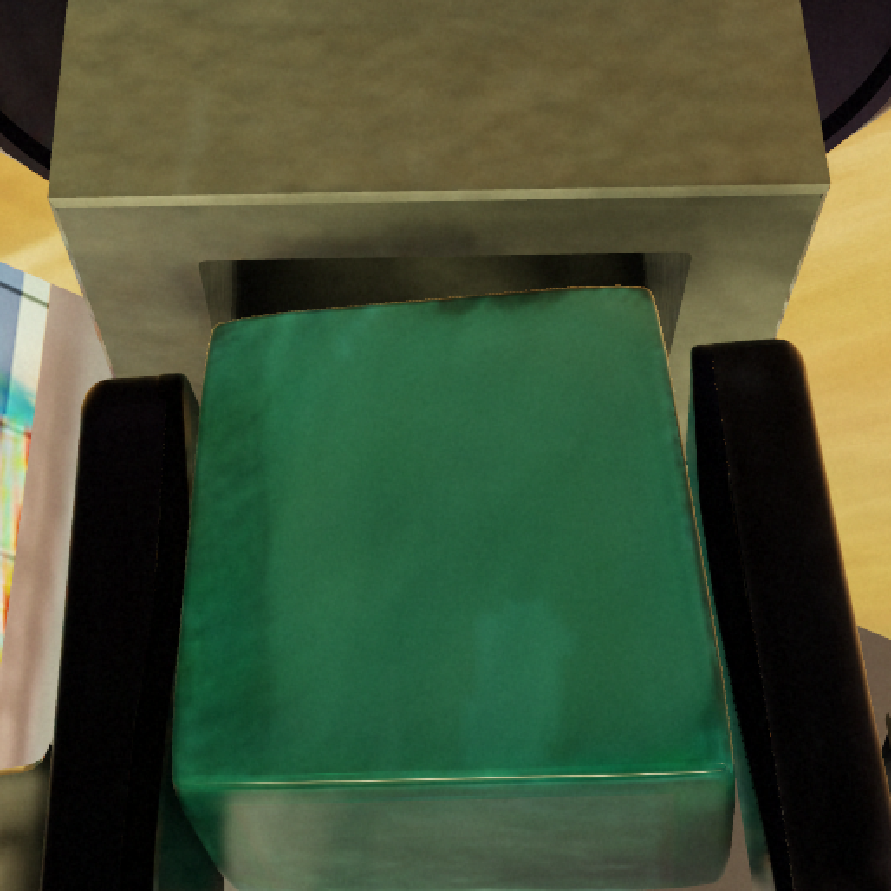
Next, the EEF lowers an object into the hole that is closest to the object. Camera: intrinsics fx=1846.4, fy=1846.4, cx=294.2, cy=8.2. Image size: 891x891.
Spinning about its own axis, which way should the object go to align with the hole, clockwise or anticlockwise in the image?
It should go clockwise.
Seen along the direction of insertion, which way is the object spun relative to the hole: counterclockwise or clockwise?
It's spun counterclockwise.
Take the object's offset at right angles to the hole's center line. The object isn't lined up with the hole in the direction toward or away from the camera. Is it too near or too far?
Too near
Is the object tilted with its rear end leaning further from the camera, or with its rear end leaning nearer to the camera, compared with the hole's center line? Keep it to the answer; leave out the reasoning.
nearer
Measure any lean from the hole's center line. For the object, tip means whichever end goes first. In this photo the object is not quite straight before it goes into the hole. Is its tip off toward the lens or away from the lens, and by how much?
Away from the lens, 6°
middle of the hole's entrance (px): [442, 338]
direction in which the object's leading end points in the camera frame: [0.02, -0.76, 0.65]
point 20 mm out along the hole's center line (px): [450, 571]
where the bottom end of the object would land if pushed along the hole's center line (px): [442, 260]
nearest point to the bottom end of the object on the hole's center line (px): [446, 450]
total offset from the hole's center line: 14.7 mm
